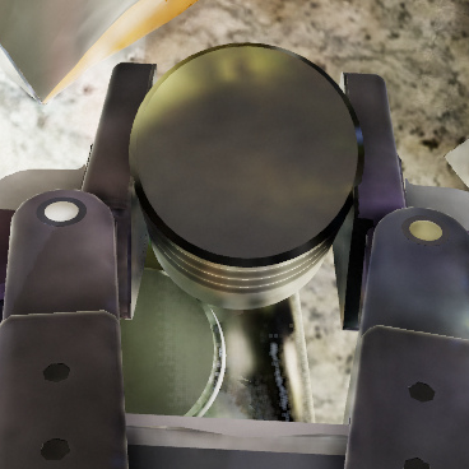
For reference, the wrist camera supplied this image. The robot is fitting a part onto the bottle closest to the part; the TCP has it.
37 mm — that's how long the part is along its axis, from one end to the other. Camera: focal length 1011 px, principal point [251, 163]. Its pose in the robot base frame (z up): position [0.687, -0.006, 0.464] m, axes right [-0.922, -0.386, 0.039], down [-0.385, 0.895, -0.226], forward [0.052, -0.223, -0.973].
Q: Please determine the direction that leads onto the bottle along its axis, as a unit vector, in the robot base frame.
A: [0.00, 0.00, -1.00]

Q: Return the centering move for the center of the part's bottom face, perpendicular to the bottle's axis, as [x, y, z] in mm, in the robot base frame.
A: [8.3, 26.8, 0.0]

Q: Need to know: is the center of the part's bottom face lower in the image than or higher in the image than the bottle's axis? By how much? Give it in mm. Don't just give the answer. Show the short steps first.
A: Leading end at [241, 216], bottle at [131, 350]
Gap along the axis ≈ 6.6 mm
Pushed straight on, it lands at [239, 223]
Its miss has a component of 127.7 px up in the image
Scale that way ≈ 5.94 px/mm
Offset = 127.7 / 5.94 = 21.5 mm
=> 21.5 mm higher

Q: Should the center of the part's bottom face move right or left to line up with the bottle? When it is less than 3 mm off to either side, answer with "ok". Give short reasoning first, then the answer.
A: Leading end at [241, 216], bottle at [131, 350]
Gap along the axis ≈ 6.6 mm
Pushed straight on, it lands at [239, 223]
Its miss has a component of 106.7 px right
Scale that way ≈ 5.94 px/mm
Offset = 106.7 / 5.94 = 18.0 mm
=> left

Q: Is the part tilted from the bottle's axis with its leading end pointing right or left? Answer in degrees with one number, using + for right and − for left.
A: 0

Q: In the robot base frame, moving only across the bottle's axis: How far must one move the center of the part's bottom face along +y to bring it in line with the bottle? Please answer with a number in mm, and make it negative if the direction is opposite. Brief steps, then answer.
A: Move right ≈ -18.0 mm, along [-0.92, -0.39, 0.00]
Move down in the image ≈ 21.5 mm, along [-0.39, 0.92, 0.00]
y: -18.0 × -0.39 + 21.5 × 0.92 = 26.8 mm
=> +26.8

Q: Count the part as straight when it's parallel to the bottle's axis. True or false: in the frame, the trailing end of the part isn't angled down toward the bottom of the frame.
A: True

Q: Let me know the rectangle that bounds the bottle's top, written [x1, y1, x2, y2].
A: [48, 268, 213, 435]

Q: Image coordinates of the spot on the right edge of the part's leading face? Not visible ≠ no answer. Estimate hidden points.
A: [334, 216]

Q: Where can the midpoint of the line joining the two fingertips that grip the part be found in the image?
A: [246, 120]

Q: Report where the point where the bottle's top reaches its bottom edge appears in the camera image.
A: [129, 436]

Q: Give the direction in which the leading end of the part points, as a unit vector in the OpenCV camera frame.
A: [-0.03, 0.29, 0.96]

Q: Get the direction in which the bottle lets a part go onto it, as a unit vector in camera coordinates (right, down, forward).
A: [-0.04, 0.23, 0.97]

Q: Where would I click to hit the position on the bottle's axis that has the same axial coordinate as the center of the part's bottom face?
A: [128, 348]
